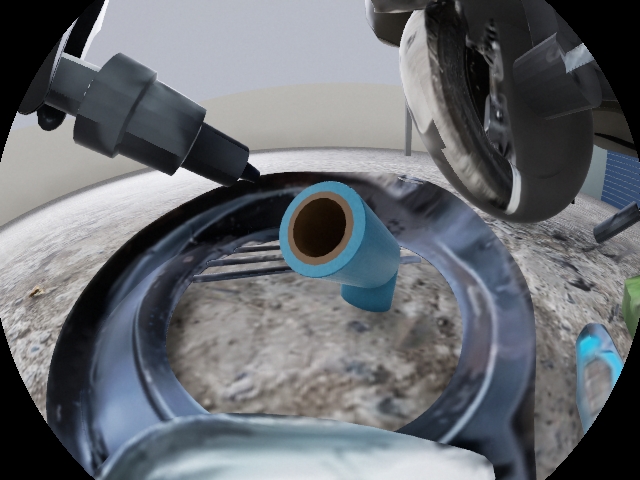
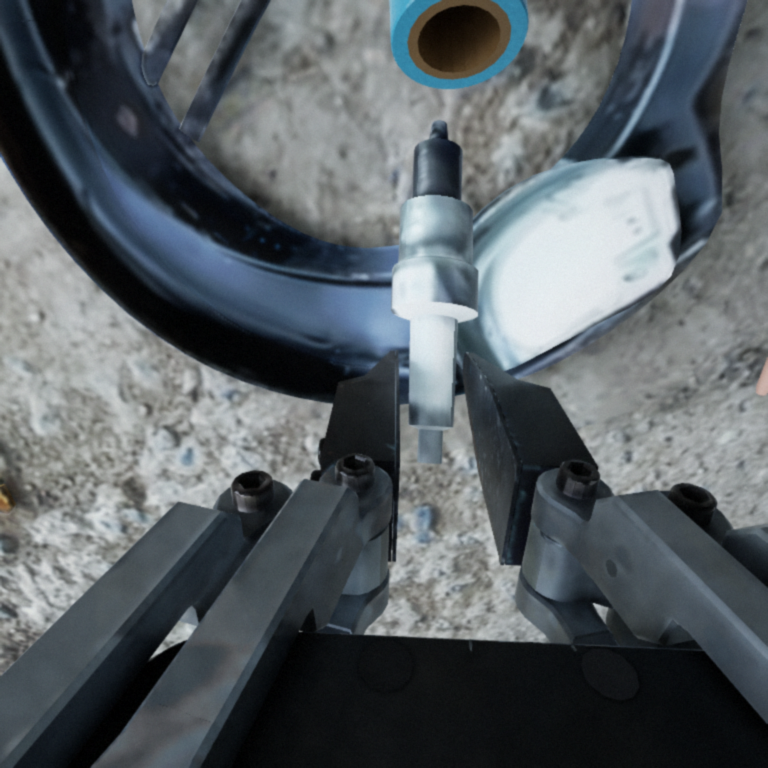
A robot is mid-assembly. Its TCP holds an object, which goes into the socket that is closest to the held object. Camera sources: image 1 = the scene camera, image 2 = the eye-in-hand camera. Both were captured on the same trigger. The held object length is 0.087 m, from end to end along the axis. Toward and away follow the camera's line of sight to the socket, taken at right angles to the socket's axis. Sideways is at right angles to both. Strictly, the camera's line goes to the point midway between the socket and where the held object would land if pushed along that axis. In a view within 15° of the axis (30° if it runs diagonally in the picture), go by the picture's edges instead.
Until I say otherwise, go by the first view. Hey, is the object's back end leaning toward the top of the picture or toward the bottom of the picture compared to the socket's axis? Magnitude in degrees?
3° down

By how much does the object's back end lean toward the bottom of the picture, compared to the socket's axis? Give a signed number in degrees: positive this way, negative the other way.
+3

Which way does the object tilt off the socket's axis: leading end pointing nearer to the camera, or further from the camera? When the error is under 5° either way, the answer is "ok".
ok

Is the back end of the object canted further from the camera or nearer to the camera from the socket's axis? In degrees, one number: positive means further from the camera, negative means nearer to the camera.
+3

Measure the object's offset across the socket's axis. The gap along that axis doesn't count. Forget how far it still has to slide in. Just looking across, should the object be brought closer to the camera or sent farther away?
closer
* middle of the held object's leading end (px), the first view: (255, 176)
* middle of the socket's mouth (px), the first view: (317, 226)
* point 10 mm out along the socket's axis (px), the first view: (302, 217)
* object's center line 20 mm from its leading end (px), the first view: (198, 145)
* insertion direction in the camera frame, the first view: [0.50, 0.25, 0.83]
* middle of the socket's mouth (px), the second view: (458, 41)
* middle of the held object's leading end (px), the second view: (439, 124)
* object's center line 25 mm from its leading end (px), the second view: (437, 217)
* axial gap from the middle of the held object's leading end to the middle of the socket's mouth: 28.5 mm
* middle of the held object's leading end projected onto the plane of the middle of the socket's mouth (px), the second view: (434, 25)
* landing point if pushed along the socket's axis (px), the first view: (308, 209)
